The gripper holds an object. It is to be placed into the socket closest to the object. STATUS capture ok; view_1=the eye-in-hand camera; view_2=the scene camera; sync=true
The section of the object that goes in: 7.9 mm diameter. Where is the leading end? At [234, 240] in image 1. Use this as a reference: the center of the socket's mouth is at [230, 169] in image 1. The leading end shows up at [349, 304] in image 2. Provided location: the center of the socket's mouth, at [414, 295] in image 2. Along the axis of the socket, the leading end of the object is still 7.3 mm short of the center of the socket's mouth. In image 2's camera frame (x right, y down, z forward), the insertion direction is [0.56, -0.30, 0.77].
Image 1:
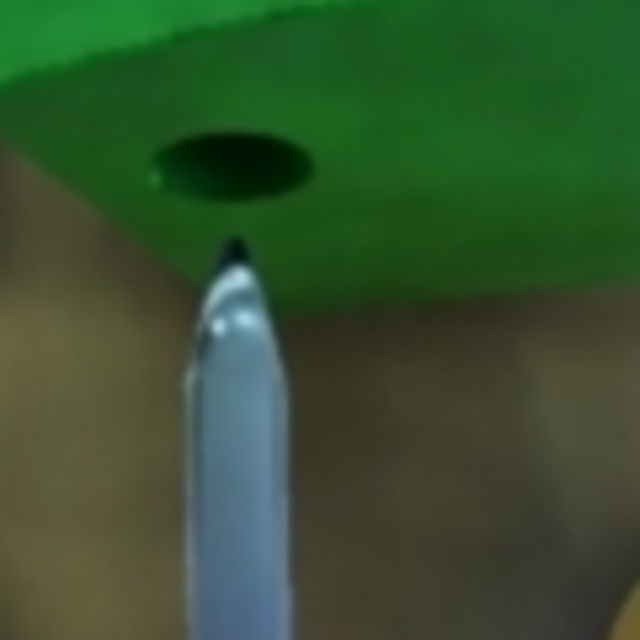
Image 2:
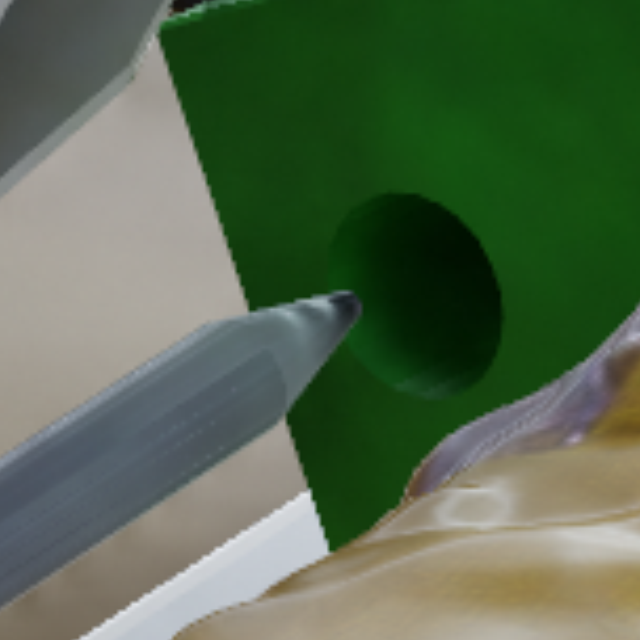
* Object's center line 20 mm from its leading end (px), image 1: [238, 484]
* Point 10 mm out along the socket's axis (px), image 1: [230, 278]
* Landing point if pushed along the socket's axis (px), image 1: [234, 160]
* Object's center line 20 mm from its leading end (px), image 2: [157, 432]
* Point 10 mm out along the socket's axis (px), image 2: [319, 340]
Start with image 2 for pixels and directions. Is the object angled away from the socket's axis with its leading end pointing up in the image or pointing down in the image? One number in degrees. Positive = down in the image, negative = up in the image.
-6
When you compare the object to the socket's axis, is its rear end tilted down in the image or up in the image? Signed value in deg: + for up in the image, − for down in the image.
-6
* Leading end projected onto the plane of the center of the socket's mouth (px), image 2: [418, 272]
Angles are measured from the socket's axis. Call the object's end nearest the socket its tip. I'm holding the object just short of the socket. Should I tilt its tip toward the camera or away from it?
Away from the camera.
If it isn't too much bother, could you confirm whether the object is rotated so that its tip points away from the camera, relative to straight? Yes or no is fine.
No
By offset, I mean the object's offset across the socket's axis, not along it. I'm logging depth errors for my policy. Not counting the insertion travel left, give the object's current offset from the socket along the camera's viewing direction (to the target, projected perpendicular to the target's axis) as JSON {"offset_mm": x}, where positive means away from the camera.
{"offset_mm": -1.1}
